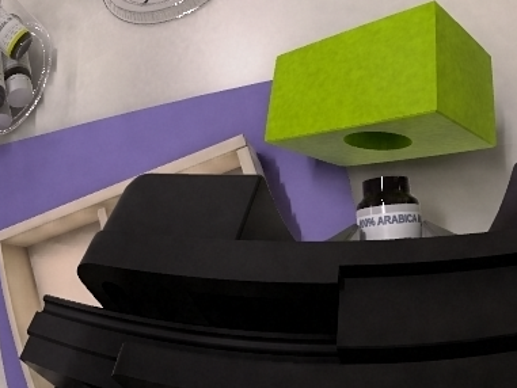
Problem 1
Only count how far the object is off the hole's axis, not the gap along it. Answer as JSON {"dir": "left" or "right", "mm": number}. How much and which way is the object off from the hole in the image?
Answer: {"dir": "right", "mm": 4}
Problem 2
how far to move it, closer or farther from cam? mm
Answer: farther, 3 mm
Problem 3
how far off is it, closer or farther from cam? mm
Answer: closer, 3 mm
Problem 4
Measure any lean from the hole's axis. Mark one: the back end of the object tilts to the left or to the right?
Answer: right
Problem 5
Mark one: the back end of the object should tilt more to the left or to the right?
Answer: left
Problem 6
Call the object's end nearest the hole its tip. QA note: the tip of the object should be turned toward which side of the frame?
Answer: Right
